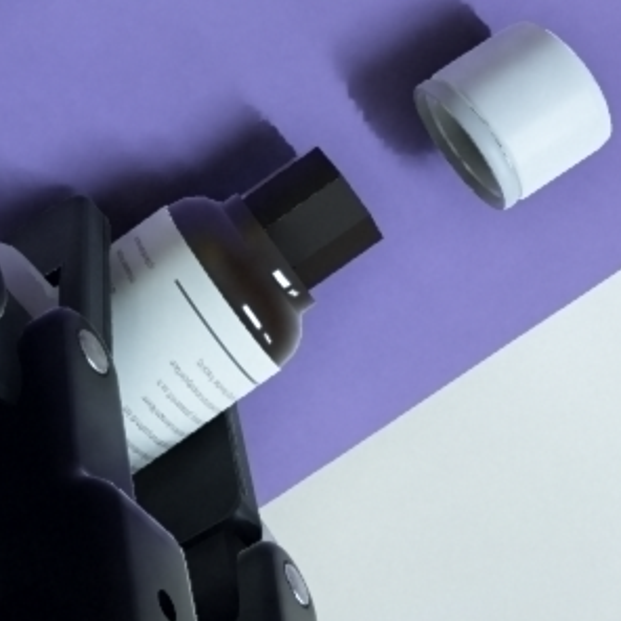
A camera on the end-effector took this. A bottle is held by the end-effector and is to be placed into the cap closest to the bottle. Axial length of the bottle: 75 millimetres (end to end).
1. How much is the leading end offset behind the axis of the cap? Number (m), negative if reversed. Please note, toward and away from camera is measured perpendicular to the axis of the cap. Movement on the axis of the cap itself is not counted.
-0.0029
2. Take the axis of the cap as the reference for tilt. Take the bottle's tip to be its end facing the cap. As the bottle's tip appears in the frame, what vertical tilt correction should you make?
Tip tilted down
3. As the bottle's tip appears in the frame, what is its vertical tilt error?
Tip tilted up
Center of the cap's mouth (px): (457, 148)
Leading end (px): (347, 190)
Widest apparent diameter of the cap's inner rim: 136 px
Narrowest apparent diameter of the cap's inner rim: 31 px
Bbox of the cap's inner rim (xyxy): [417, 93, 501, 204]
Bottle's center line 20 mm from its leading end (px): (232, 272)
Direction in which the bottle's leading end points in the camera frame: [0.81, -0.58, -0.03]
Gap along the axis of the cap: 0.0167 m
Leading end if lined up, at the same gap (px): (360, 212)
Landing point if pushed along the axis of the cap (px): (446, 125)
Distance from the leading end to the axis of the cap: 0.0047 m
